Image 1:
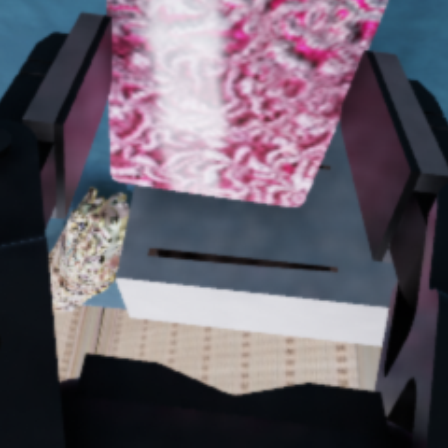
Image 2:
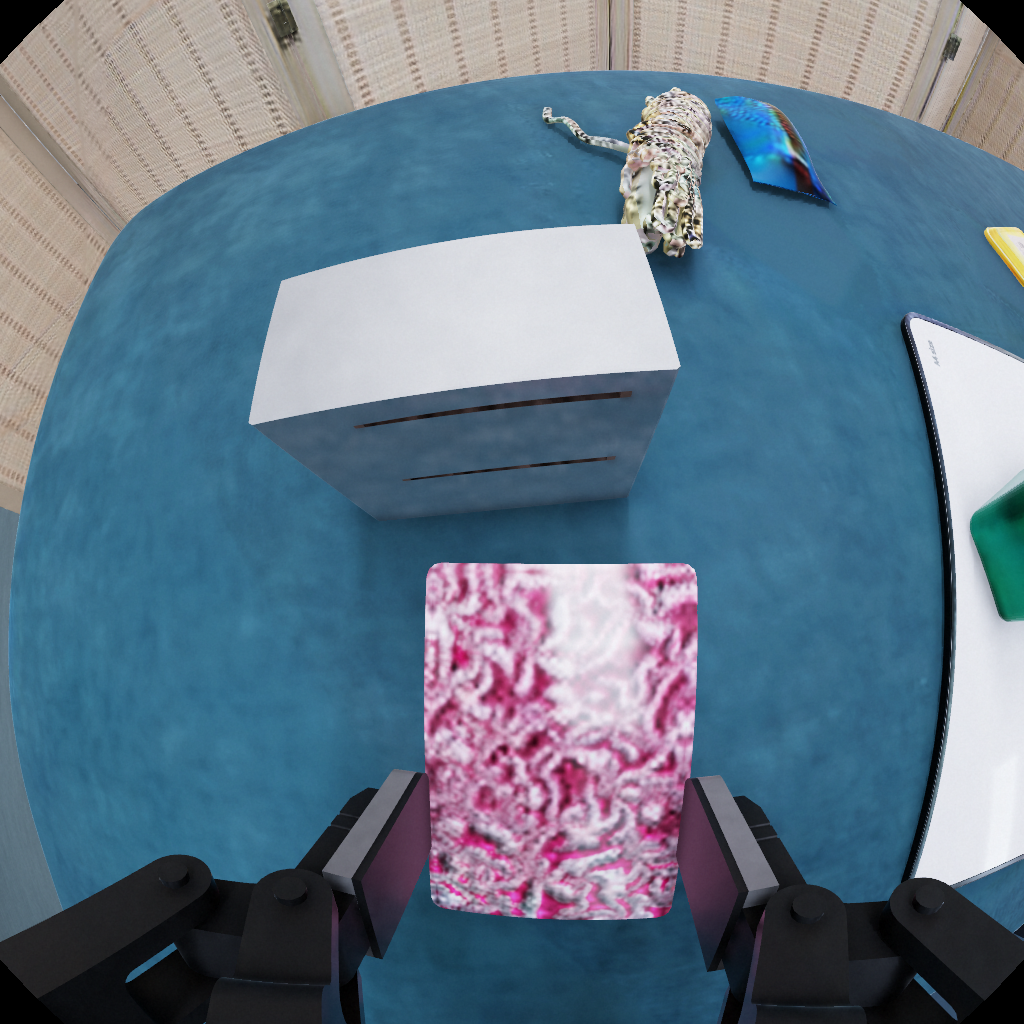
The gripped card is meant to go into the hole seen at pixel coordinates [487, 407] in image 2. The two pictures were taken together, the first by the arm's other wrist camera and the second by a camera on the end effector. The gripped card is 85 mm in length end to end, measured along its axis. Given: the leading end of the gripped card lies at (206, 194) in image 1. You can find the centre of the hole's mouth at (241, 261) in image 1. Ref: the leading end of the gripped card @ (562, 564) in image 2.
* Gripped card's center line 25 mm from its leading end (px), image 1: (215, 144)
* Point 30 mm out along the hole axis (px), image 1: (246, 225)
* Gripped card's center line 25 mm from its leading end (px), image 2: (560, 685)
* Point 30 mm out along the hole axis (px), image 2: (495, 543)
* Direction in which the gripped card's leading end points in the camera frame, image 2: [0.02, -0.98, 0.17]
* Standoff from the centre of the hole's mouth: 34.1 mm
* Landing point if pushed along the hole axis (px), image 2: (546, 414)
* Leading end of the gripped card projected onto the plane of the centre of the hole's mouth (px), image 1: (206, 238)

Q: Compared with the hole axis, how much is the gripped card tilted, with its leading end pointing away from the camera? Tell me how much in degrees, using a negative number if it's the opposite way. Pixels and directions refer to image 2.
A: -7

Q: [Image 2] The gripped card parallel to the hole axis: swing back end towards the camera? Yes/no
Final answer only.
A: Yes

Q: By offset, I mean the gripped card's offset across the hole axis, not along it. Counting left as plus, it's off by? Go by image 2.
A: -12.8 mm

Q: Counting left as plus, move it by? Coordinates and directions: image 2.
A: 12.8 mm

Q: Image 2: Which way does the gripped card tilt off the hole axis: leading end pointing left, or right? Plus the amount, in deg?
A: 5° right

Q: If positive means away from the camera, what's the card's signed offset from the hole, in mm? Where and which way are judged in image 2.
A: +5.4 mm

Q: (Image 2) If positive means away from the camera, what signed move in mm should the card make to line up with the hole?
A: -5.4 mm

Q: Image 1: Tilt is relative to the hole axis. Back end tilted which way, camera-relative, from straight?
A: Away from the camera.
